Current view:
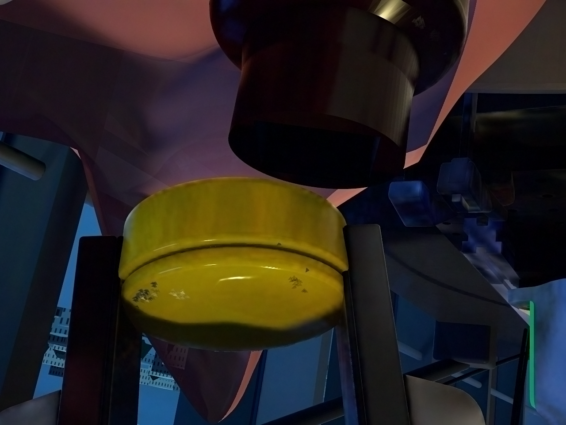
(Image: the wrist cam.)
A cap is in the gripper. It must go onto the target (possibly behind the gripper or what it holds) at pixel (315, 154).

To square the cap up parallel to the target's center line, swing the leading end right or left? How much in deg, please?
Right, 10°
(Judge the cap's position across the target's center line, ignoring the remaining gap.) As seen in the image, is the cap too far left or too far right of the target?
Too far left
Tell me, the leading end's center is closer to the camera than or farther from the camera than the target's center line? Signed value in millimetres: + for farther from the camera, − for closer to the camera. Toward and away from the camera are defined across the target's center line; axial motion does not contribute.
+7.3
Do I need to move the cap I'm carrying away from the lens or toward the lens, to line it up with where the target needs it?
I need to move it toward the lens.
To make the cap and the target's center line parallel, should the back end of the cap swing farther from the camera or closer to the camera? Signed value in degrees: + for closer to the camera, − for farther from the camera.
-13
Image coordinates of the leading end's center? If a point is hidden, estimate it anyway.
(236, 238)
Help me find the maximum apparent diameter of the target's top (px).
178 px
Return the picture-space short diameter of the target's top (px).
74 px
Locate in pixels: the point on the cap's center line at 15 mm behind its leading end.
(236, 316)
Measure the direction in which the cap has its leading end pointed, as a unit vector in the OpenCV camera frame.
[-0.03, -0.86, 0.51]
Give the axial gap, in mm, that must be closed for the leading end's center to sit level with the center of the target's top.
15.8 mm
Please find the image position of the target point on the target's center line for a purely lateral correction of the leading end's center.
(302, 238)
